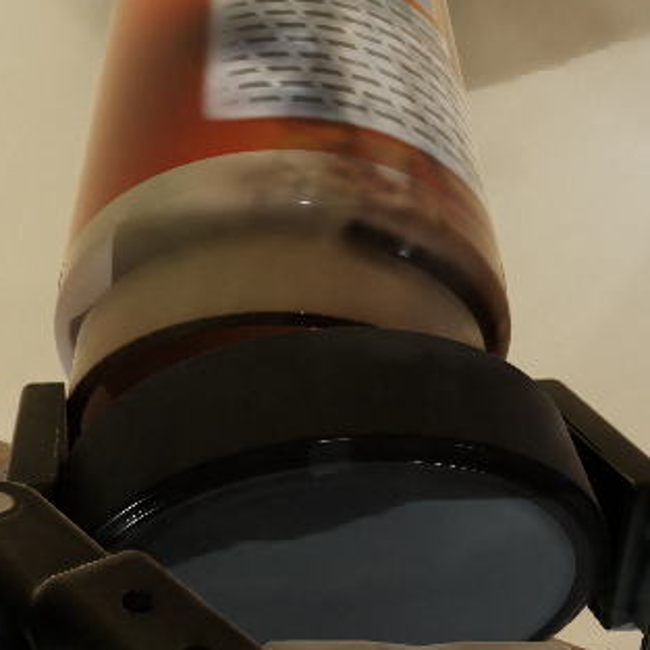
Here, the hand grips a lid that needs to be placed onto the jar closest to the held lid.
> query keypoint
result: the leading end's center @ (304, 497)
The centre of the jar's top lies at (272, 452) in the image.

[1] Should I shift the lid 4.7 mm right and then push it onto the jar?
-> No. That move goes the wrong way. Tilt the lid's rear end 8.0° left and 2.2° to the far side, pivoting on its leading end. Shift the lid 4.7 mm left. Then slide it straight on.
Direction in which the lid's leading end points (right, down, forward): [0.00, -0.71, 0.71]
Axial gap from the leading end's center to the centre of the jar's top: 8.1 mm
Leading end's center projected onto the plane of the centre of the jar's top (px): (303, 451)
